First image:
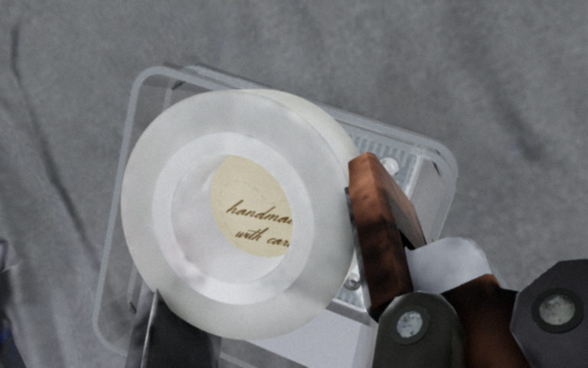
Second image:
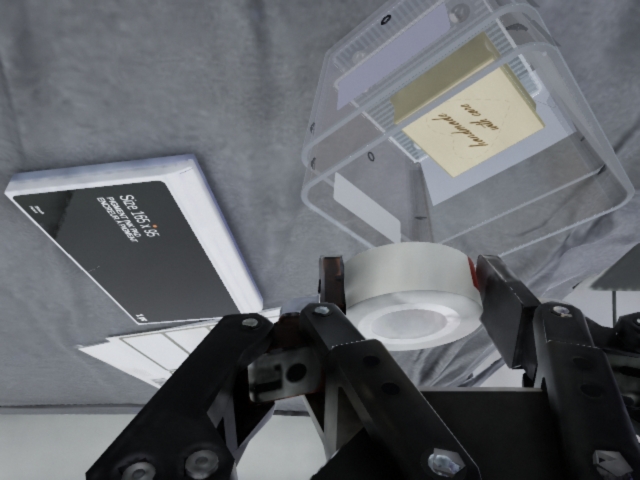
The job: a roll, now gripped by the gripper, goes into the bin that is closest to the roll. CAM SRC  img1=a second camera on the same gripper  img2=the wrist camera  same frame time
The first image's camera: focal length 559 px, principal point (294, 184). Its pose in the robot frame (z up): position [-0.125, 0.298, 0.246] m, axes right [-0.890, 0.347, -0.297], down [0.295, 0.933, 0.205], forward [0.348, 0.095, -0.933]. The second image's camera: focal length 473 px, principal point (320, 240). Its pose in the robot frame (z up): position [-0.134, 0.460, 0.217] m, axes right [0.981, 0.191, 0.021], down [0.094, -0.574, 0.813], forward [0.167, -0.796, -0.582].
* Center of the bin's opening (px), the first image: (248, 263)
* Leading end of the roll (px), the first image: (262, 202)
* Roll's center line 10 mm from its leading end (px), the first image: (246, 211)
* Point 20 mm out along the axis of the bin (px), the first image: (221, 288)
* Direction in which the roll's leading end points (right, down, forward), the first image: [0.31, -0.17, 0.94]
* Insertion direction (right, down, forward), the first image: [0.30, -0.21, 0.93]
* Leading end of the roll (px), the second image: (402, 278)
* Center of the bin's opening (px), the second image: (468, 197)
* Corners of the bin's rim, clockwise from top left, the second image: (298, 195), (541, 40), (632, 200), (429, 283)
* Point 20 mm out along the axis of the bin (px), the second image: (479, 238)
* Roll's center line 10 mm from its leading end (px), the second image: (405, 302)
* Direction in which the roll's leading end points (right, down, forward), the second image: [-0.01, -0.83, 0.55]
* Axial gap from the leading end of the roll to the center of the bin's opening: 27.8 mm
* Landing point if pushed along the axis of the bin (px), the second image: (394, 221)
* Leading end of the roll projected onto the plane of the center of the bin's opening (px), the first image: (296, 179)

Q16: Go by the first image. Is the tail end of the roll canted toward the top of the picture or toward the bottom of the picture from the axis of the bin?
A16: Up

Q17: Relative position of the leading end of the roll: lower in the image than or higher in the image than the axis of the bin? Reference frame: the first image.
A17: Higher

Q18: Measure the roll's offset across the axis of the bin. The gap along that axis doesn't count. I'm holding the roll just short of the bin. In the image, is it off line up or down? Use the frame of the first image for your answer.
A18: up
